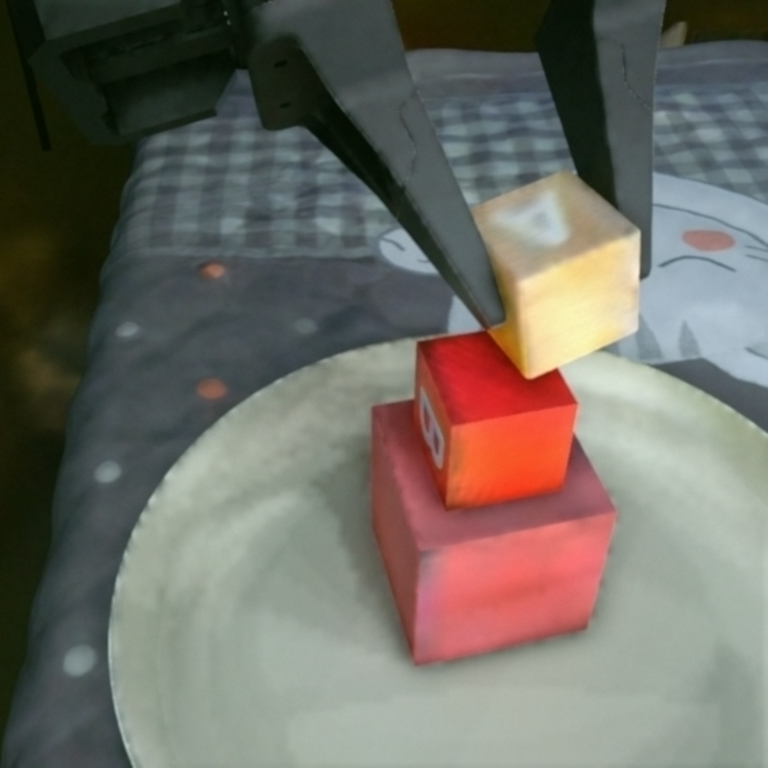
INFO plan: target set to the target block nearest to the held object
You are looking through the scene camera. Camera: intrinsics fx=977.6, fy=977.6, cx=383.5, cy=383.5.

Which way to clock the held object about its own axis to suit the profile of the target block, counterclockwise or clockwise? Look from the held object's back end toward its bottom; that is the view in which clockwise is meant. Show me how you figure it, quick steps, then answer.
Across its bottom, its midline runs from [496, 345] to [605, 297]
Matched to the target block, that would run from [492, 338] to [609, 303]
So it's rolled about 9° counterclockwise
=> Clockwise
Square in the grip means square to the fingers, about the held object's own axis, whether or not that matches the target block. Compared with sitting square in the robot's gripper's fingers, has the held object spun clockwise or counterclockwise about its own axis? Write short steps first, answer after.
Across its bottom, its midline runs from [496, 345] to [605, 297]
Square in the fingers, that would run from [492, 339] to [609, 302]
So it's rolled about 8° counterclockwise
=> Counterclockwise
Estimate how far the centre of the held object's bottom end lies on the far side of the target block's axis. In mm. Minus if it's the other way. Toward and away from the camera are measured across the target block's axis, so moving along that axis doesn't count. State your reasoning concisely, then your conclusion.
Bottom at [551, 321], target block at [494, 371]
Gap along the axis ≈ 7.3 mm
Pushed straight on, it lands at [547, 344]
Its miss has a component of 32.3 px to the far side
Scale that way ≈ 2.77 px/mm
Offset = 32.3 / 2.77 = 11.7 mm
=> 11.7
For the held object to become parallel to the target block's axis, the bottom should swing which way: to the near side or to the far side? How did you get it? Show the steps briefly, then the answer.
If it were straight, the held object would be seen about 52° from end-on
It's seen about 48° from end-on
Its back end leans 52 - 48 = 4° to the near side, so its bottom points to the far side
=> Near side
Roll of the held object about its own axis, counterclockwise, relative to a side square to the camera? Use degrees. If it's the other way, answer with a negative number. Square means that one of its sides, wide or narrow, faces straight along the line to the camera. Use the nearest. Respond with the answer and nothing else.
28
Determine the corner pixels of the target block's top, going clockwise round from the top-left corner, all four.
[415, 341], [533, 321], [579, 403], [451, 426]
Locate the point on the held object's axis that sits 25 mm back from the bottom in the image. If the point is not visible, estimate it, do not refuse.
[546, 235]
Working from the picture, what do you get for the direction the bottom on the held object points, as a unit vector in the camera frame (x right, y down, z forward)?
[0.17, 0.69, 0.70]
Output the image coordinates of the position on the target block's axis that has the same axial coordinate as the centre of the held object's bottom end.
[496, 347]
